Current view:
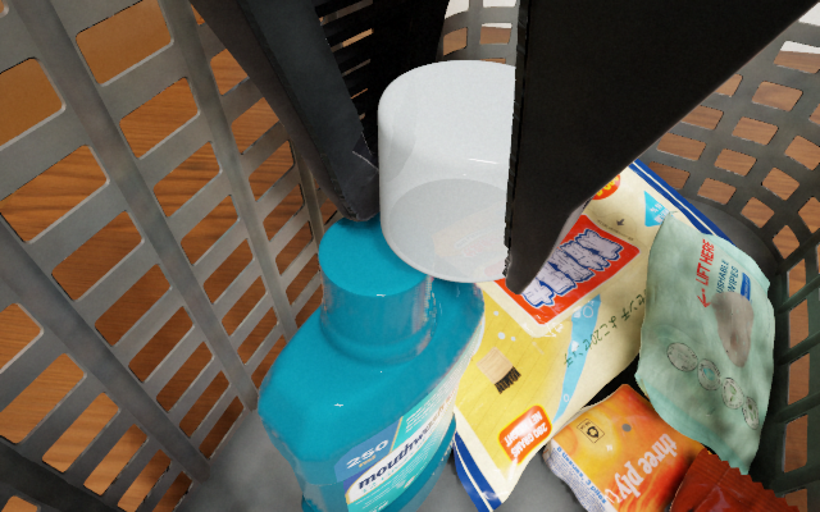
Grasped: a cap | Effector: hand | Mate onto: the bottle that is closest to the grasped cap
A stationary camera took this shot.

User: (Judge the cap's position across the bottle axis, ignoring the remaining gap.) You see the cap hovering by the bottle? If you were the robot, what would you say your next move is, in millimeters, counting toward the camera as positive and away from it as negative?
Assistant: -2 mm
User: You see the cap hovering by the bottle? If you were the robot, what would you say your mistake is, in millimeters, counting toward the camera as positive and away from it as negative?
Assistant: +2 mm
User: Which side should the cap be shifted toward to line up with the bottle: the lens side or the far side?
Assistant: the far side
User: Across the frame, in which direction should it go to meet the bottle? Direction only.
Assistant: left
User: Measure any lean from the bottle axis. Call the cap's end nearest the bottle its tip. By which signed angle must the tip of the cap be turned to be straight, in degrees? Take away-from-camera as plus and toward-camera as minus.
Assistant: +4°
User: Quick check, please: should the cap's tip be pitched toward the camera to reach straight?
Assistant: No
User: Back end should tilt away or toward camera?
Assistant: toward
